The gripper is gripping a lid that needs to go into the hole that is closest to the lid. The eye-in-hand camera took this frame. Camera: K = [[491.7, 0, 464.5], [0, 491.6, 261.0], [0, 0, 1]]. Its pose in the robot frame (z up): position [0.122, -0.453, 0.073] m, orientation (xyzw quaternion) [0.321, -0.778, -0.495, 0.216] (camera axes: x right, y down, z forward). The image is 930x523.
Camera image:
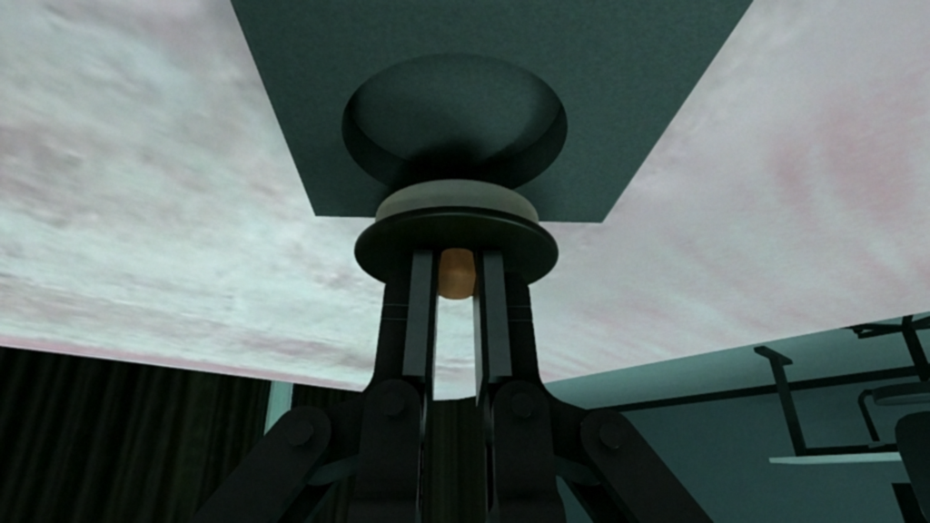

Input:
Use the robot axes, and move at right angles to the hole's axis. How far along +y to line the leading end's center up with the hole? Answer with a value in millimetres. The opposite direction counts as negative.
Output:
-15

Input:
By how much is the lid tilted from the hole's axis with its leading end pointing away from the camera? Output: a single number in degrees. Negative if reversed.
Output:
-1

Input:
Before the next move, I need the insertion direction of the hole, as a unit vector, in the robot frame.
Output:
[0.00, 0.00, -1.00]

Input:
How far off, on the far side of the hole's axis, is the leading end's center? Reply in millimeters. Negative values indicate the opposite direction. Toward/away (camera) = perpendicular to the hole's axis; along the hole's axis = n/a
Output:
22

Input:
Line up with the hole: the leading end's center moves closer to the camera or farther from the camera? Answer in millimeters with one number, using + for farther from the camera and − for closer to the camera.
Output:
-22

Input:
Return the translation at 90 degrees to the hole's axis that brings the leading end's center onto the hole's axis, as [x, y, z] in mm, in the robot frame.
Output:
[15.8, -15.3, 0.0]

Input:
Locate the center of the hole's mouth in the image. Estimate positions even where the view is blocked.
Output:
(455, 141)

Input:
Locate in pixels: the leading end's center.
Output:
(457, 222)

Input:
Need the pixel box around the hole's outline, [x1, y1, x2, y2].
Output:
[342, 53, 567, 199]

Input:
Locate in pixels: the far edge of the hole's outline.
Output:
(455, 200)

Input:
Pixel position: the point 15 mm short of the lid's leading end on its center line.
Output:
(456, 267)

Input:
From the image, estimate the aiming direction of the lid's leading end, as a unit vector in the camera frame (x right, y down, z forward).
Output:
[0.00, -0.92, 0.40]

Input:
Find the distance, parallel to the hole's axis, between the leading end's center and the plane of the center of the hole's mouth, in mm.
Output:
13 mm

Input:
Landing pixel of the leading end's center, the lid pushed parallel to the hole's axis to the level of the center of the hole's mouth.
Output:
(456, 185)

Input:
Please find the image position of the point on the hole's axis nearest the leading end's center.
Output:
(455, 181)
